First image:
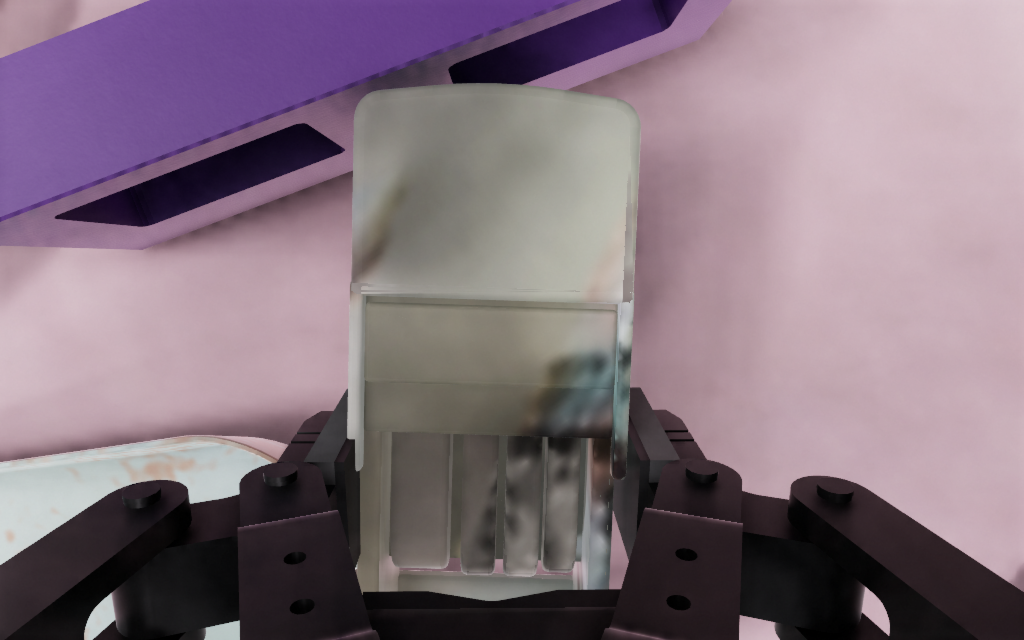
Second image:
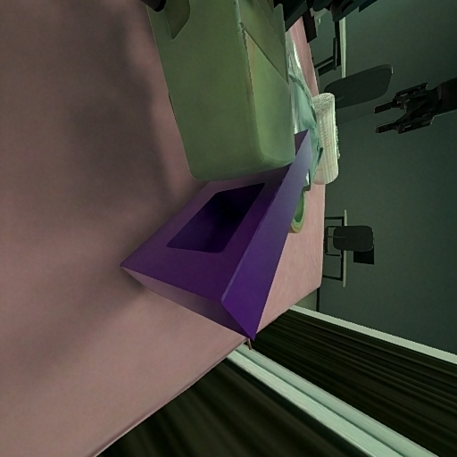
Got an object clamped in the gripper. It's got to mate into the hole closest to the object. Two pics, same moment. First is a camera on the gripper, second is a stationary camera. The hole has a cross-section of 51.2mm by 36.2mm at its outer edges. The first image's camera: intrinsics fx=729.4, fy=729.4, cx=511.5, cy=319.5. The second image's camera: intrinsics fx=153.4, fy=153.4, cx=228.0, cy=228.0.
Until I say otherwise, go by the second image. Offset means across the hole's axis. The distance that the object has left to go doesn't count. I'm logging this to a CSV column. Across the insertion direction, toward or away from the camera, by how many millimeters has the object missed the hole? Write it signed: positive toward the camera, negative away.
-6
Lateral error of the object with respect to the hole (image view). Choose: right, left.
Right
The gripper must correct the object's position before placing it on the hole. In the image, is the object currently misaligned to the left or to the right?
To the right
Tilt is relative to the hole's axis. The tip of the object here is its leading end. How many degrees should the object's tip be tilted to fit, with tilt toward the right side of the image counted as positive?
14°
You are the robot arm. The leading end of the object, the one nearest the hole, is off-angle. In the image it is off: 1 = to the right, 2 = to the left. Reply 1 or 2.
2
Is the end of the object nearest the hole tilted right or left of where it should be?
left
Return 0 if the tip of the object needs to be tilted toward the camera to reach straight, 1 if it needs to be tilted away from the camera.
1
